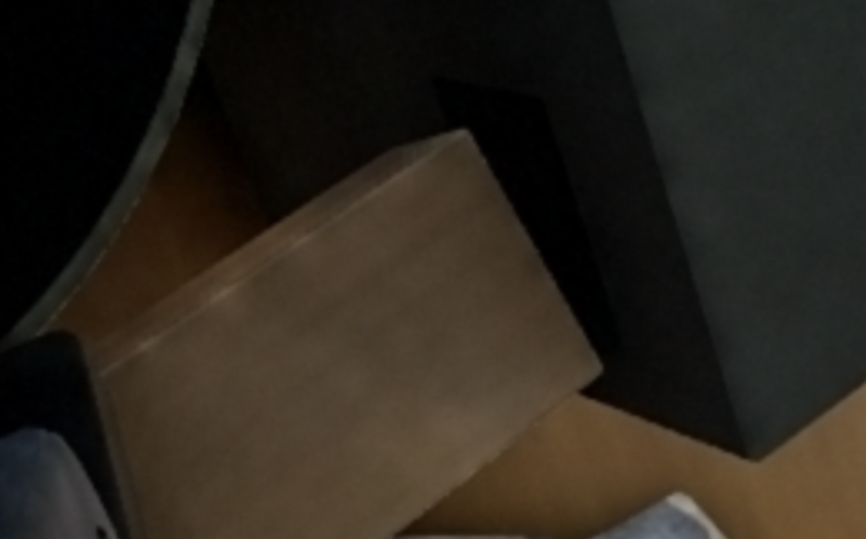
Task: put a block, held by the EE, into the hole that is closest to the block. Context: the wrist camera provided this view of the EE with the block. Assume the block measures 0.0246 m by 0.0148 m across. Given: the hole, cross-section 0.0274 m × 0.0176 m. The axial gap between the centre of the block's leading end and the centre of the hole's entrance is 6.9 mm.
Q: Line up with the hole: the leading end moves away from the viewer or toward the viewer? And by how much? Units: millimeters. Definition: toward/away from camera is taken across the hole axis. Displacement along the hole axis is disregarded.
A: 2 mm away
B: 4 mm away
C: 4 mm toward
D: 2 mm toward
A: B
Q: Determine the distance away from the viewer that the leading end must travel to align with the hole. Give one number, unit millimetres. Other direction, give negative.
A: +4
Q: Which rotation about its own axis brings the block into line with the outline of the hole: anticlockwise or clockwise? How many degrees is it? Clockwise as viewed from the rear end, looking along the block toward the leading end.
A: 16.5° clockwise
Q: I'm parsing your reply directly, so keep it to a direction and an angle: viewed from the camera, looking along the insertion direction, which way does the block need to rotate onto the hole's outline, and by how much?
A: clockwise 16.5°
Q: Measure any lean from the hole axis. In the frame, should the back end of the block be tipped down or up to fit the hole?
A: up
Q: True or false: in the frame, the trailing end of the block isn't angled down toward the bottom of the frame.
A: False
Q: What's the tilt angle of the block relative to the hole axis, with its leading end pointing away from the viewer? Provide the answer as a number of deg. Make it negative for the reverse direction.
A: +0.6
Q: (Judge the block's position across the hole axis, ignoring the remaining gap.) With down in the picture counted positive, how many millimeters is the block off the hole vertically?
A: 1 mm
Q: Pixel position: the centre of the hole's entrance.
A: (527, 218)
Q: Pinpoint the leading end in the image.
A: (496, 255)
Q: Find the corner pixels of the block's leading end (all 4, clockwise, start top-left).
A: (391, 147), (468, 125), (608, 370), (522, 375)
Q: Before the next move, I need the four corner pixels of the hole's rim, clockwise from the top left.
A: (429, 75), (542, 97), (629, 365), (515, 324)
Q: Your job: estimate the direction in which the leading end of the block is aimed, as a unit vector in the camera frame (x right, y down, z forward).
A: [0.74, -0.48, 0.47]
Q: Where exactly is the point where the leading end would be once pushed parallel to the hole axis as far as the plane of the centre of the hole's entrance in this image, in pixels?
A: (555, 219)
